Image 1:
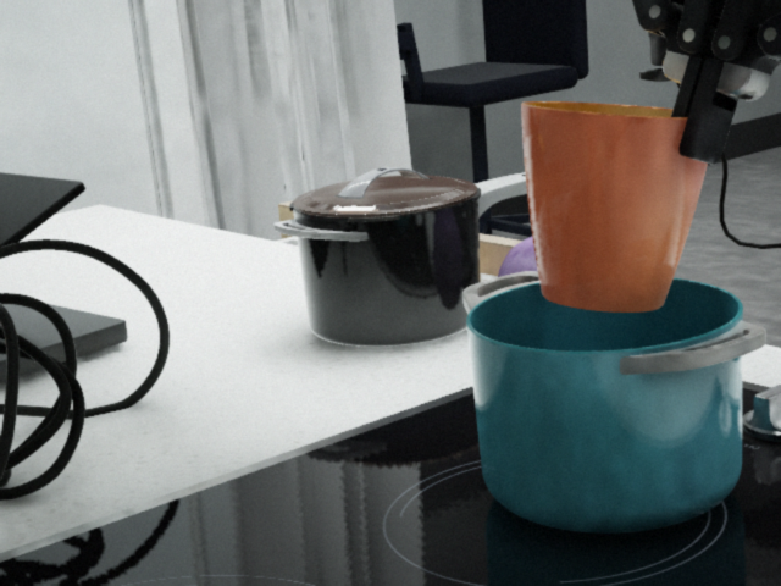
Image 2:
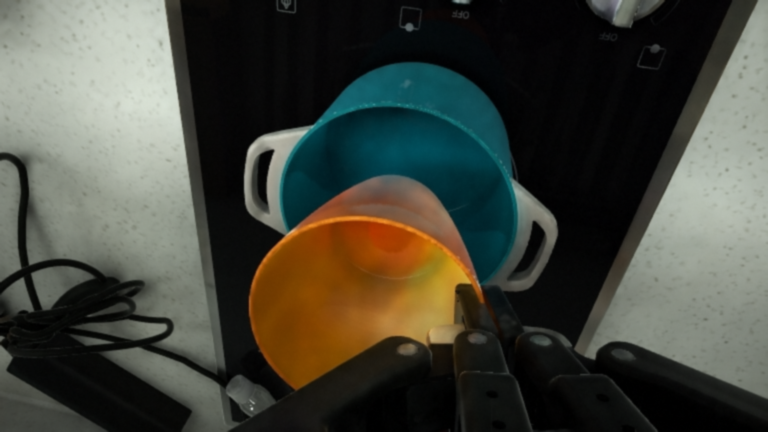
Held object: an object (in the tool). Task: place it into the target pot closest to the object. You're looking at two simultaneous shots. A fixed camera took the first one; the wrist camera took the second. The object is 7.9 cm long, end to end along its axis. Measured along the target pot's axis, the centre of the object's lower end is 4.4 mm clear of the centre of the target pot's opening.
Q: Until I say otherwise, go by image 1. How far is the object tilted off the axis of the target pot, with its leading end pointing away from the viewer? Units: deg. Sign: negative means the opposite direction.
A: -5
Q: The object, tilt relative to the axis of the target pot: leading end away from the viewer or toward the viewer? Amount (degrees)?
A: 5° toward
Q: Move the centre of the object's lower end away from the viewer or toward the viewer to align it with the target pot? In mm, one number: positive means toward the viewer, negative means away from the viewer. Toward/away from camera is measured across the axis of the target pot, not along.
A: -0.5
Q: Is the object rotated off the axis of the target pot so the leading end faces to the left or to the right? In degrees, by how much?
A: 7° left
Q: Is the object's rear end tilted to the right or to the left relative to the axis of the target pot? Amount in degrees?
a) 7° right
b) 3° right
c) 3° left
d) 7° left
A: a
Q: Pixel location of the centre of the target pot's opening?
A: x=602, y=310
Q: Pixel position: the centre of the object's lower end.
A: x=602, y=301
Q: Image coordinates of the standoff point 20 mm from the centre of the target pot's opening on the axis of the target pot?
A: x=600, y=264
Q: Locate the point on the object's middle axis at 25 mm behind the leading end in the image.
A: x=607, y=241
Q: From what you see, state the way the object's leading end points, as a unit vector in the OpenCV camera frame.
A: [-0.05, 0.98, 0.18]
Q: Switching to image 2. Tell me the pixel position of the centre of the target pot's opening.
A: x=394, y=218
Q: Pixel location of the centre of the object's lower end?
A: x=393, y=224
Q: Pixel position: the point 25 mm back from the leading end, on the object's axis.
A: x=386, y=249
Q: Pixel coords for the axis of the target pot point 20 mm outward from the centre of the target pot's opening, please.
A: x=386, y=243
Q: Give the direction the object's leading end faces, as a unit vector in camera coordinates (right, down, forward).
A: [0.14, -0.41, 0.90]
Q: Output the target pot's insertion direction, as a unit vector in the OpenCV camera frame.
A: [0.18, -0.54, 0.82]
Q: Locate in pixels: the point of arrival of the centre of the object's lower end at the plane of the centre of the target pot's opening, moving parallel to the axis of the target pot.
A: x=394, y=219
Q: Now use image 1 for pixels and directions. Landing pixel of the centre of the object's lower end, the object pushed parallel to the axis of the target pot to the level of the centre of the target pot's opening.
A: x=602, y=311
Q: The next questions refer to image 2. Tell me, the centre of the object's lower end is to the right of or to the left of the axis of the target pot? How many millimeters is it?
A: 0.3 mm right
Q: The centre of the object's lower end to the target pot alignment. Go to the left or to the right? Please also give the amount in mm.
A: 0.3 mm left
